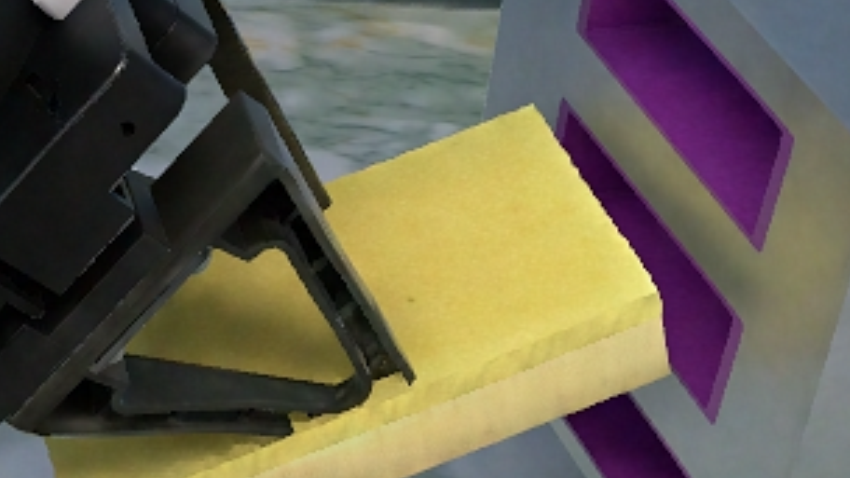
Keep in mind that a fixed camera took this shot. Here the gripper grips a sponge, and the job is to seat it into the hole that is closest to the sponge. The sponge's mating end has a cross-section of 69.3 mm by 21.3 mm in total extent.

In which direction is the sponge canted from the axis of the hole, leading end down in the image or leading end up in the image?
Up

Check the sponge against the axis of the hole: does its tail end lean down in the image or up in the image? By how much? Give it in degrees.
13 deg down

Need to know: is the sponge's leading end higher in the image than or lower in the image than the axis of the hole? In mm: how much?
5.3 mm higher

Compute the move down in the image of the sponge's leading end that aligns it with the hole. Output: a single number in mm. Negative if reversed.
5.3

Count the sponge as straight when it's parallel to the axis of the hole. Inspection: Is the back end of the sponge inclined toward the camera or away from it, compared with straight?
The back end is inclined 16° away from the camera.

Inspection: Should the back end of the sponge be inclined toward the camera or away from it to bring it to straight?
The back end should be inclined 16° toward the camera.

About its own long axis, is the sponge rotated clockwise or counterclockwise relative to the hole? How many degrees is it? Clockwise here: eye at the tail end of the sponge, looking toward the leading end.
4 deg counterclockwise

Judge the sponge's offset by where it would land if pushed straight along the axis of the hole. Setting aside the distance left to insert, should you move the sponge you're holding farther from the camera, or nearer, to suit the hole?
Nearer

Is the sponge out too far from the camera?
Yes

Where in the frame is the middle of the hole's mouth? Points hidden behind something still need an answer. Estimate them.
[636, 255]

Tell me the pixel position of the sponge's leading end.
[603, 232]

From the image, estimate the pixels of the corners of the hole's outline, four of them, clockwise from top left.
[569, 107], [733, 315], [707, 412], [550, 201]

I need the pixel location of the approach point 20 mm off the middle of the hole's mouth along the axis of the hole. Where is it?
[544, 268]

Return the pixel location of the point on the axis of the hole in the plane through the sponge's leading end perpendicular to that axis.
[611, 258]

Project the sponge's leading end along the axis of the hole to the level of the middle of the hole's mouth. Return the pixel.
[628, 228]

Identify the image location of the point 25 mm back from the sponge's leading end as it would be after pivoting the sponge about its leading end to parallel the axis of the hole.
[486, 248]
